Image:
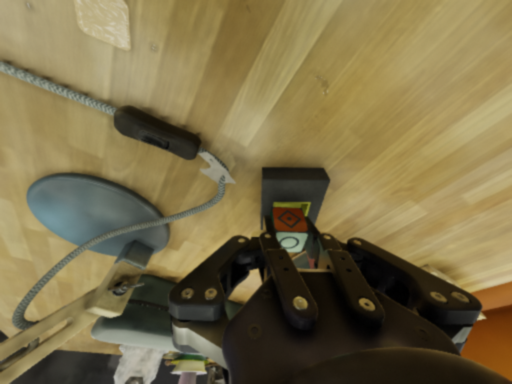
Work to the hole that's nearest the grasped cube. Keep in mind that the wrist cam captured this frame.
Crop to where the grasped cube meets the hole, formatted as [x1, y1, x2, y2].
[230, 170, 330, 270]
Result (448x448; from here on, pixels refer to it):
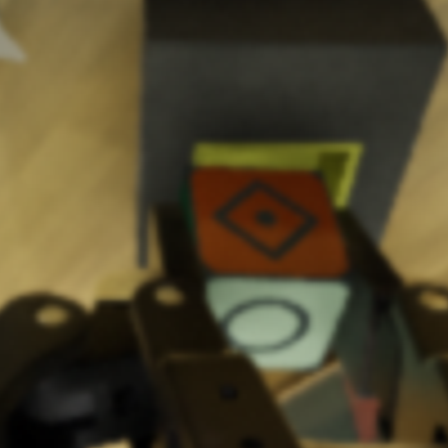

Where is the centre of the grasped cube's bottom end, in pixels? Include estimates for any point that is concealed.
[241, 214]

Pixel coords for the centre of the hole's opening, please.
[268, 200]

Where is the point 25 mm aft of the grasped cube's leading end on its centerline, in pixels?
[260, 308]

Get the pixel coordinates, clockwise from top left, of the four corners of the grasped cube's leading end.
[185, 163], [322, 169], [292, 259], [168, 255]

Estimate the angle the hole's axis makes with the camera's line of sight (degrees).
48°

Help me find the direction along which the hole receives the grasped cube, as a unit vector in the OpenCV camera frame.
[0.00, -0.64, 0.77]

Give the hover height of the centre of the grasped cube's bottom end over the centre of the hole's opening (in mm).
8.0 mm

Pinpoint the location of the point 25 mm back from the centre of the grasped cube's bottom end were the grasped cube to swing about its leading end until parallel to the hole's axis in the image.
[257, 310]

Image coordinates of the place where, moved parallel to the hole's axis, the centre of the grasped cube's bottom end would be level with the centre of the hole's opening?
[237, 188]

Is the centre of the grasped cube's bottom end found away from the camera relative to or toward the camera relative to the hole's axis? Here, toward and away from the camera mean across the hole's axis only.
Toward

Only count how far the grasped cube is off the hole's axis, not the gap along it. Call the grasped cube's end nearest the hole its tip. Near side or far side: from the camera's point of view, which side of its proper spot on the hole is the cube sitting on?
Near side

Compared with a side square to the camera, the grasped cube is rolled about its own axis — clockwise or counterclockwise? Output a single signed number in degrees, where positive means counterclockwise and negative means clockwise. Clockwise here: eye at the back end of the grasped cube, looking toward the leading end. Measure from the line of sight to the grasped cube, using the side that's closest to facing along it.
-18

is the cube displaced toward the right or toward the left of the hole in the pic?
toward the left

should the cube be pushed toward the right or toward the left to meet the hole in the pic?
toward the right

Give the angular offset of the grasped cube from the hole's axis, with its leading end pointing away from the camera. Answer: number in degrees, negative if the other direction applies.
1

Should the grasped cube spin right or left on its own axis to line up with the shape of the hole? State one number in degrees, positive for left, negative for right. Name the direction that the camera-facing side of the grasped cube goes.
4

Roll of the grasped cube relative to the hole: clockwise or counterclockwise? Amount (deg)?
Clockwise, 4°
